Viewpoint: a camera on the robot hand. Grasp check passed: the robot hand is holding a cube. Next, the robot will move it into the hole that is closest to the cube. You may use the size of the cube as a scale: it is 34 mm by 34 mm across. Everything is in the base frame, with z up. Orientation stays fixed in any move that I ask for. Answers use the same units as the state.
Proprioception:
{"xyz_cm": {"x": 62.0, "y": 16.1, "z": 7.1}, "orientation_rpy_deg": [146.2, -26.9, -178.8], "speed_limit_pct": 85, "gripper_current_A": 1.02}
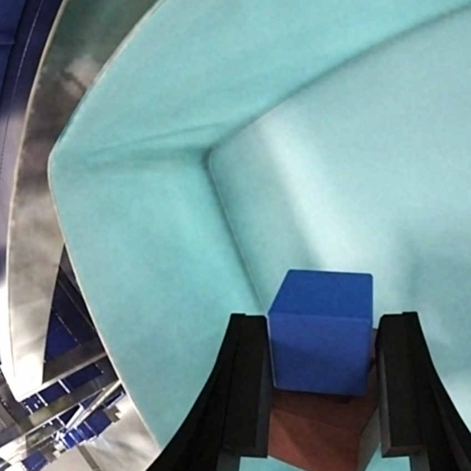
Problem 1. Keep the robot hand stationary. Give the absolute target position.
{"x": 62.0, "y": 16.1, "z": 7.1}
